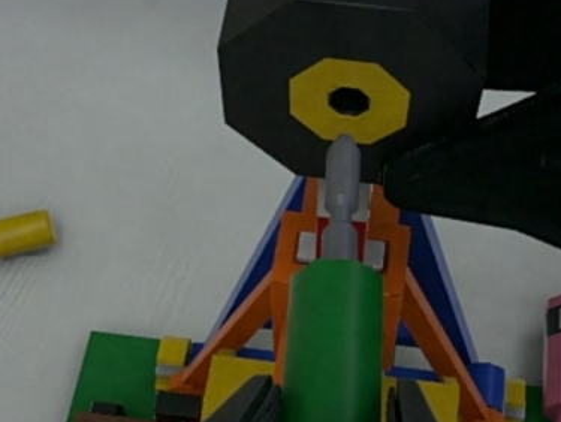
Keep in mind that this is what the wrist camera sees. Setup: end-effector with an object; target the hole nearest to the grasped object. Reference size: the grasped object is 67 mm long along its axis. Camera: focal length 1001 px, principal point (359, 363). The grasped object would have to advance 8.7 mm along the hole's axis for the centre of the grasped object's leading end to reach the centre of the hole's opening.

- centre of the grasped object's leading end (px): (344, 138)
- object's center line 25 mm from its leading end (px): (339, 246)
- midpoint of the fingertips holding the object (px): (328, 363)
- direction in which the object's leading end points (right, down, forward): [0.03, -0.85, 0.53]
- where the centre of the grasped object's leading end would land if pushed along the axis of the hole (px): (349, 100)
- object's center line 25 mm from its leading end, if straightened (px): (330, 253)

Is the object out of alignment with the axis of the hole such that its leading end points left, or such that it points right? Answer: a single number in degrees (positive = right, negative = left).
-3

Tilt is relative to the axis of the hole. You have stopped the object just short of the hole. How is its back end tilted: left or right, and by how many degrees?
Right, 3°

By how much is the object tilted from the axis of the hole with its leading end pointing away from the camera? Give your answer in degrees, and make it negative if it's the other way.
6

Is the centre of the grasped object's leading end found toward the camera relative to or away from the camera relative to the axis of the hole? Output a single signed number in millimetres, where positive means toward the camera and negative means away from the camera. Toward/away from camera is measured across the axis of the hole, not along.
0.5
